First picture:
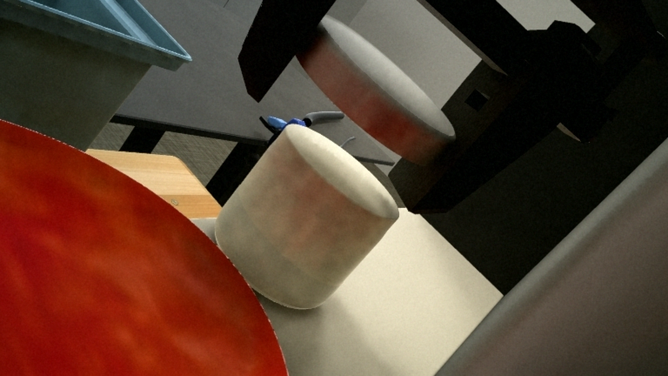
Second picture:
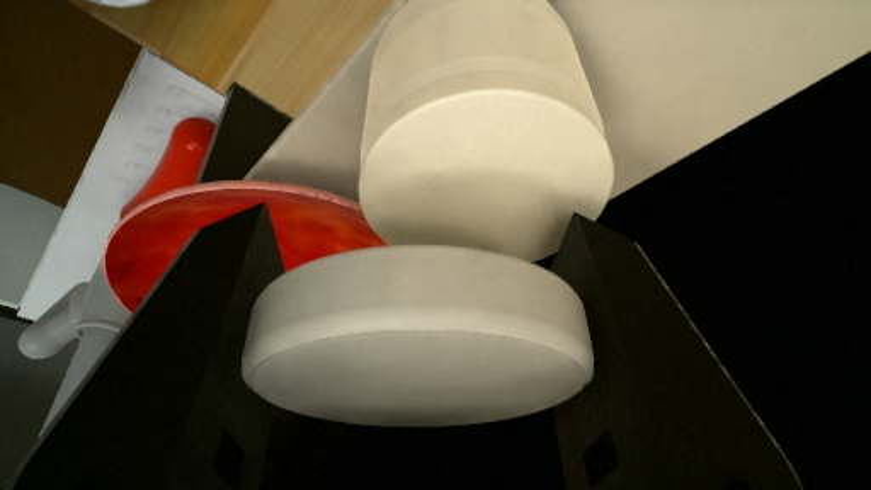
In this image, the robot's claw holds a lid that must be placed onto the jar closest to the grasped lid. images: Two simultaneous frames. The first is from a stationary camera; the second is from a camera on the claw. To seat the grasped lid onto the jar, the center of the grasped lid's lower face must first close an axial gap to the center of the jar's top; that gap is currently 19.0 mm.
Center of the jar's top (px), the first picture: (344, 169)
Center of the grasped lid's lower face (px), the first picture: (365, 101)
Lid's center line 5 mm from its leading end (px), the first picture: (378, 85)
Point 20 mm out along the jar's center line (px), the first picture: (391, 112)
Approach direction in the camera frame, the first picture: [-0.61, 0.74, 0.28]
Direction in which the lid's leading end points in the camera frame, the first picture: [-0.63, 0.69, 0.36]
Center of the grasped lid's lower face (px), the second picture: (420, 329)
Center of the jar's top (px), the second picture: (484, 201)
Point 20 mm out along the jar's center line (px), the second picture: (495, 312)
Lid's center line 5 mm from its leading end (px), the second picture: (420, 363)
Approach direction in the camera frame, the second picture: [-0.01, -0.78, 0.62]
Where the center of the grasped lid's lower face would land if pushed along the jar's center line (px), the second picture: (421, 227)
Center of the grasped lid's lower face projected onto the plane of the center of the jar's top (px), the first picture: (318, 159)
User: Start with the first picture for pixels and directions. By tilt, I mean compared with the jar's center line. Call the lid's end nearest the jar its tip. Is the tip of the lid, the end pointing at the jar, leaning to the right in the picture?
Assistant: No
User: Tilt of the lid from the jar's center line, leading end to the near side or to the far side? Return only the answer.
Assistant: Far side
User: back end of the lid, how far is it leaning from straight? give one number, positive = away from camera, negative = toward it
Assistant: -5°
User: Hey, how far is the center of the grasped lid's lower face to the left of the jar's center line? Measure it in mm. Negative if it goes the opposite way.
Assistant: 7.0
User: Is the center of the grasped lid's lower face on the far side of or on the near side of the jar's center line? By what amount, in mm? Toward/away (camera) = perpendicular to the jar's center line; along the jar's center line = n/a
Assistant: 9.5 mm to the near side
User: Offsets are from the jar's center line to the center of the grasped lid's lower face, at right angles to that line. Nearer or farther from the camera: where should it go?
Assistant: farther
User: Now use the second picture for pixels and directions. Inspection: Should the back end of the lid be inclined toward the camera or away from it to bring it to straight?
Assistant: The back end should be inclined 6° toward the camera.
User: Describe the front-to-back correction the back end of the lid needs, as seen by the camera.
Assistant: Leaning toward the camera
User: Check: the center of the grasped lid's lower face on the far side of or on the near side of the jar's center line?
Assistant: Far side
